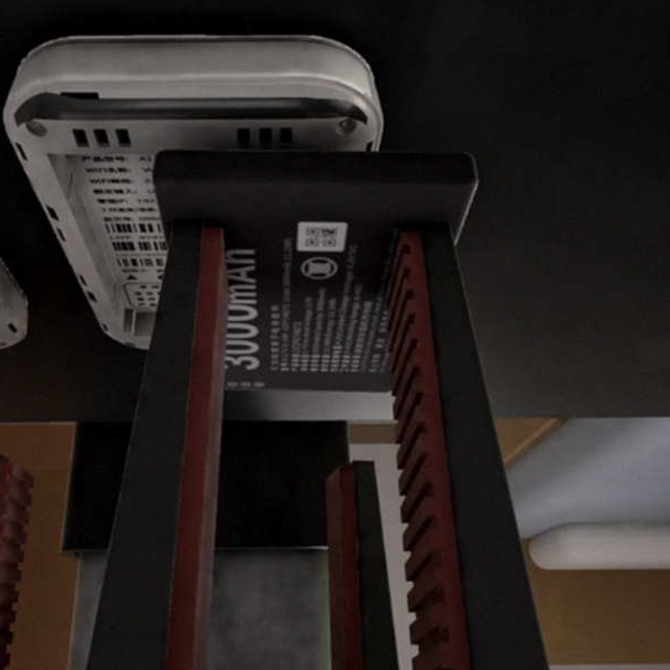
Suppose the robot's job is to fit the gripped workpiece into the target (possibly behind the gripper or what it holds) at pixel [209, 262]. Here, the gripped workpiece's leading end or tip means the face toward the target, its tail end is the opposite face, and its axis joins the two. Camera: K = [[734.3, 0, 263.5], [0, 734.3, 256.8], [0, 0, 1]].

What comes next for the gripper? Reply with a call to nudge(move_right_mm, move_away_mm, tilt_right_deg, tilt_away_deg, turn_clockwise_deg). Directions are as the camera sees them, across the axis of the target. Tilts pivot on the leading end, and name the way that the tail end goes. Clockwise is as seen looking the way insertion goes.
nudge(-19.3, 10.0, 2, 5, 1)
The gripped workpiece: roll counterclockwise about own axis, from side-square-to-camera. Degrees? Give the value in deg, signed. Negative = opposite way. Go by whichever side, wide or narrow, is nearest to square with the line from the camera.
-2
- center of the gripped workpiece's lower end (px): (304, 281)
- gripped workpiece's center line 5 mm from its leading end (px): (304, 303)
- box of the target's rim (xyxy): [43, 148, 345, 334]
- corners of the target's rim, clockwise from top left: (43, 150), (345, 148), (315, 333), (122, 334)
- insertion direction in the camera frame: [-0.01, -0.88, 0.48]
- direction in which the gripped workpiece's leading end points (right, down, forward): [0.02, -0.83, 0.56]
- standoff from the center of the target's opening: 9.7 mm
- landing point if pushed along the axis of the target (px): (302, 238)
